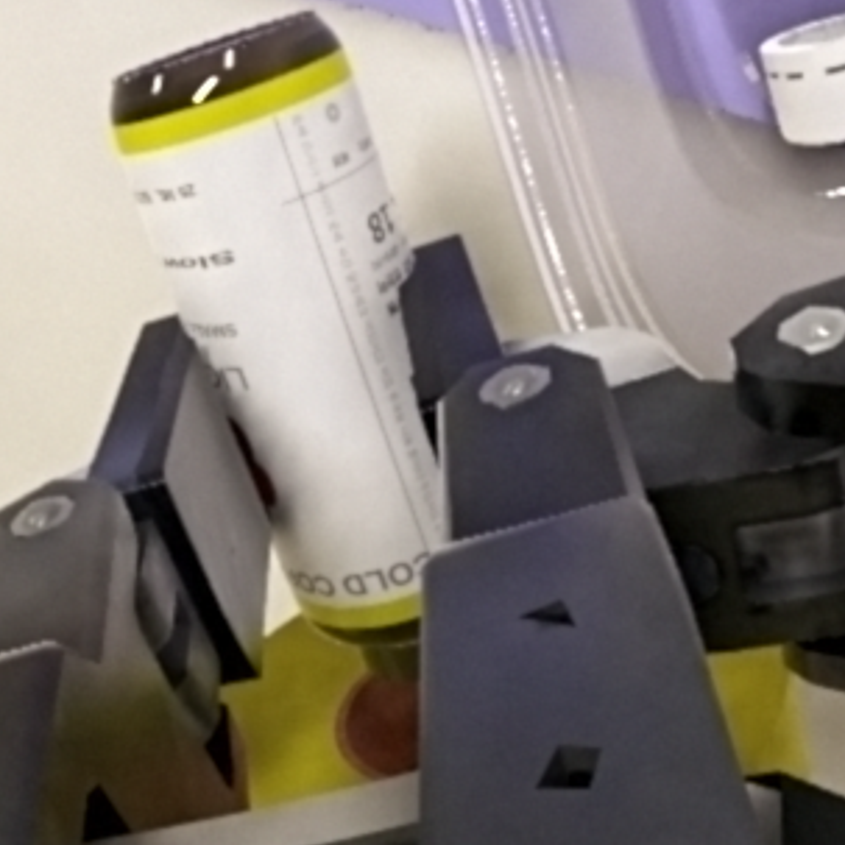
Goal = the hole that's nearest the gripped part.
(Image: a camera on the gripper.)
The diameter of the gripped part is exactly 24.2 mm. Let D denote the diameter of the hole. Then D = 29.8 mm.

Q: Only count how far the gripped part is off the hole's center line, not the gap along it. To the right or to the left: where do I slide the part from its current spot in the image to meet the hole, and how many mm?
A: To the right, 1.8 mm
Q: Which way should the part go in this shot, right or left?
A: It should go right.
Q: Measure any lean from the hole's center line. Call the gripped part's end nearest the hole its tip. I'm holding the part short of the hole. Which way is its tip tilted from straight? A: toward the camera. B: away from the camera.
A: B
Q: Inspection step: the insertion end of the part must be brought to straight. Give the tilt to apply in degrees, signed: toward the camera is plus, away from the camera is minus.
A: 2°
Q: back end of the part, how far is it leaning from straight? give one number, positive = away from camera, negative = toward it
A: -2°
